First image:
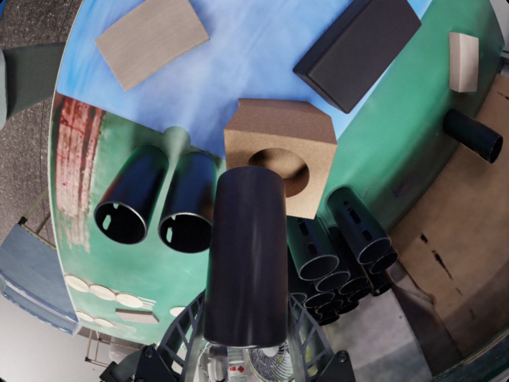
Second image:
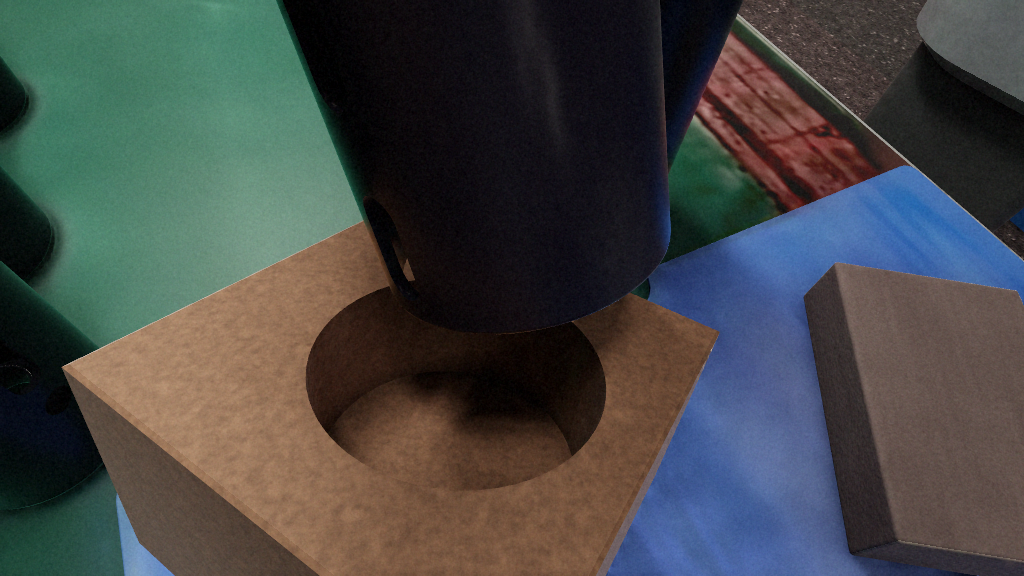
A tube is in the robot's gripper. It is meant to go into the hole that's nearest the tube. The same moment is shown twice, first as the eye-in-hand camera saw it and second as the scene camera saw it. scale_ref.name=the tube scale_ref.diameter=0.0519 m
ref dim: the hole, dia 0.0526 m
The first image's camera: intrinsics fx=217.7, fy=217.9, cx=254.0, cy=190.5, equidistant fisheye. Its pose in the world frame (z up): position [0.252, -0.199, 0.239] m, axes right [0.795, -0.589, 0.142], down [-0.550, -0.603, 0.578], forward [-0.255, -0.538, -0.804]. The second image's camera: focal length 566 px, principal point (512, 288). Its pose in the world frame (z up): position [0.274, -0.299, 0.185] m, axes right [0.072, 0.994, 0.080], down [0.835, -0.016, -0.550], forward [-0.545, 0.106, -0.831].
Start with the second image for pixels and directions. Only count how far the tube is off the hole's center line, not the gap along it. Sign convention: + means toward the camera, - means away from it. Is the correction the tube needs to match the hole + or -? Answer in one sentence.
The correction is +.
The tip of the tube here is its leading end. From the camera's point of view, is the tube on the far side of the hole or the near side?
The far side
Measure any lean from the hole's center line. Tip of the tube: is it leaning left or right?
Right.
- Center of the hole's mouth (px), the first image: (277, 175)
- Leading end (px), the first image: (251, 185)
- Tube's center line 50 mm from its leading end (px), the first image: (248, 249)
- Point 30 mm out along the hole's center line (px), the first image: (272, 201)
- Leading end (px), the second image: (526, 245)
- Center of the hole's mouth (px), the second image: (461, 362)
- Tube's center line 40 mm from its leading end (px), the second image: (476, 15)
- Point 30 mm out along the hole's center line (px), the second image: (478, 214)
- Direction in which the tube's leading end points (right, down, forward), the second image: [0.20, 0.80, 0.56]
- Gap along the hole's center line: 16 mm
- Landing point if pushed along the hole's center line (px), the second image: (514, 314)
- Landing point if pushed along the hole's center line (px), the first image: (255, 171)
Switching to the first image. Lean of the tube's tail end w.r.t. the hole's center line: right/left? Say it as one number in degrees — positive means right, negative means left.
12
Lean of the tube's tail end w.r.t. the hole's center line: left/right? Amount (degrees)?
Right, 12°
